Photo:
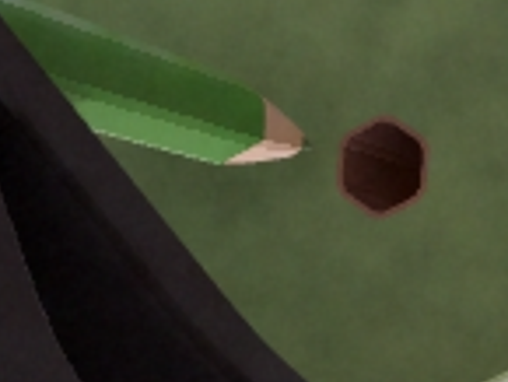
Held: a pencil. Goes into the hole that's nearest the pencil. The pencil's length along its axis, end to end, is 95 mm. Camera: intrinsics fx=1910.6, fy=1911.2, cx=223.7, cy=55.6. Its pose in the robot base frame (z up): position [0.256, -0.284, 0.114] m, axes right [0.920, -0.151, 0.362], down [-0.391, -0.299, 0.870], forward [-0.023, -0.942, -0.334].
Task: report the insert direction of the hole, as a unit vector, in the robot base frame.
[0.31, -0.95, 0.00]
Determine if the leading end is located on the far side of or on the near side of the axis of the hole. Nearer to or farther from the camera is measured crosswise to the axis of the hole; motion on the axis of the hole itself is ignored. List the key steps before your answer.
Leading end at (309, 146), hole at (382, 166)
Gap along the axis ≈ 6.9 mm
Pushed straight in, it lands at (336, 155)
Its miss has a component of 47.3 px to the far side
Scale that way ≈ 9.29 px/mm
Offset = 47.3 / 9.29 = 5.1 mm
So: Far side
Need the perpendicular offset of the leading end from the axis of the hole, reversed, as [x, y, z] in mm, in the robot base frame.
[3.8, 1.2, 3.2]
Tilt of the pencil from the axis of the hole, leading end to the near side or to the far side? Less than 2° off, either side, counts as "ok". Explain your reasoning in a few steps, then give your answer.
Leading end at (309, 146)
50 mm back along its center line: (55, 64)
If it were straight, that would be at (49, 64)
The difference has a component of 6.1 px to the near side
At about 11.52 px/mm, that's 6.1 / 11.52 = 0.5 mm
Its tail end leans asin(0.5 / 50) = 1° that way, so its leading end points to the far side
So: ok
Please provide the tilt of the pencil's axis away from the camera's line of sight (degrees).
23°
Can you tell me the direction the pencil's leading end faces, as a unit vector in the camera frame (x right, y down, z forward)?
[0.42, 0.16, 0.89]
